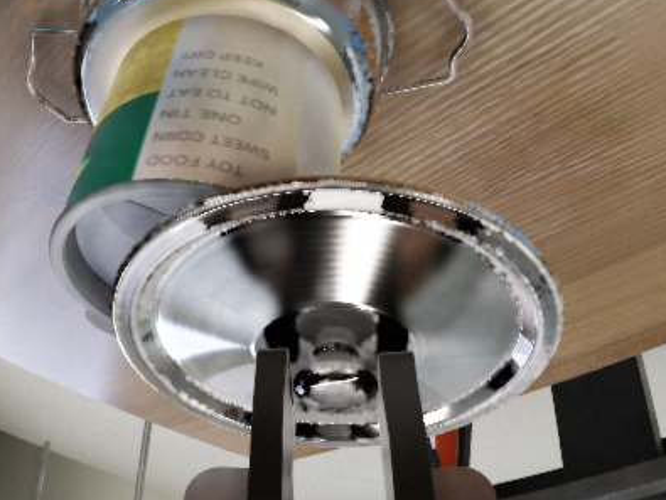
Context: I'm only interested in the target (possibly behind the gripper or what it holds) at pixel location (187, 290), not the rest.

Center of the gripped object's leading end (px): (337, 338)
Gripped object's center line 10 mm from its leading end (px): (336, 377)
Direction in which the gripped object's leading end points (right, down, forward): [0.00, -0.71, 0.71]
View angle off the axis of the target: 59 degrees
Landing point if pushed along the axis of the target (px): (337, 308)
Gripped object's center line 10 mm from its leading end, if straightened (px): (336, 380)
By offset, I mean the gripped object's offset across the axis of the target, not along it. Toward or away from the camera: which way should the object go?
Toward the camera
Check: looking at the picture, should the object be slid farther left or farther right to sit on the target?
Farther left
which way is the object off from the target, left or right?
right
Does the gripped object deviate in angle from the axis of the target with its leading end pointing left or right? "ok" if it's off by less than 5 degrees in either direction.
ok
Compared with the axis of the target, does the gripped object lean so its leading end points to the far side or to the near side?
Far side
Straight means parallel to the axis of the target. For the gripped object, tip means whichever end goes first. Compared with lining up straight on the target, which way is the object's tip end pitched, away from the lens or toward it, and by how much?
Away from the lens, 6°
